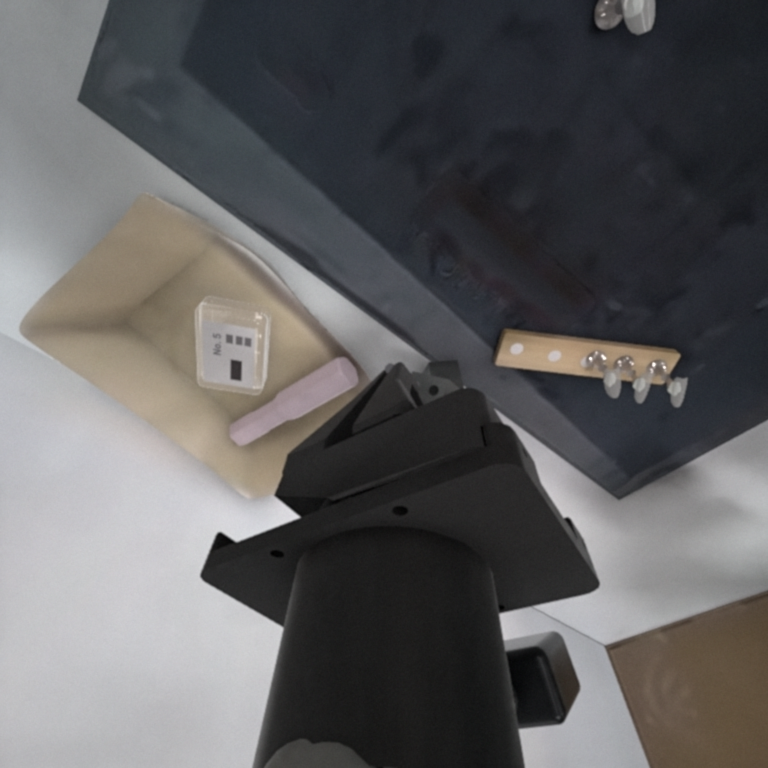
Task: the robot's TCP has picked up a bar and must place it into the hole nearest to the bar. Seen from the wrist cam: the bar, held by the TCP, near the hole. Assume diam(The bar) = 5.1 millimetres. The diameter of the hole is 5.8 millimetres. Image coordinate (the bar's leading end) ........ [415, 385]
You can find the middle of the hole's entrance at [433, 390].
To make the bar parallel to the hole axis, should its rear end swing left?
No

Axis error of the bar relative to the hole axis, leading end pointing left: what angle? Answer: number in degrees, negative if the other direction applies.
-5

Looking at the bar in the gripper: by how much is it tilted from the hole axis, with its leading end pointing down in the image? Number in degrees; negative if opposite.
+4

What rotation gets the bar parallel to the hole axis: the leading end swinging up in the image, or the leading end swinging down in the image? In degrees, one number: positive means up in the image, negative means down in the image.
+4

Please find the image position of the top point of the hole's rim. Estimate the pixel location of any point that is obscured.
[433, 385]

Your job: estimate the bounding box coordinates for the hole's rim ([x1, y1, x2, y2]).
[428, 385, 438, 395]

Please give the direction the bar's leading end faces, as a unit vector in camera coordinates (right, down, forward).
[0.51, 0.31, 0.80]

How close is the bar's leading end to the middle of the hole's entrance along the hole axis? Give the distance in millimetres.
10.3 mm

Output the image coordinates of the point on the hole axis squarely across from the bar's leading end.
[426, 385]

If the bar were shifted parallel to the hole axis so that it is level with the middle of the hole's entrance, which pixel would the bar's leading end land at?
[422, 390]
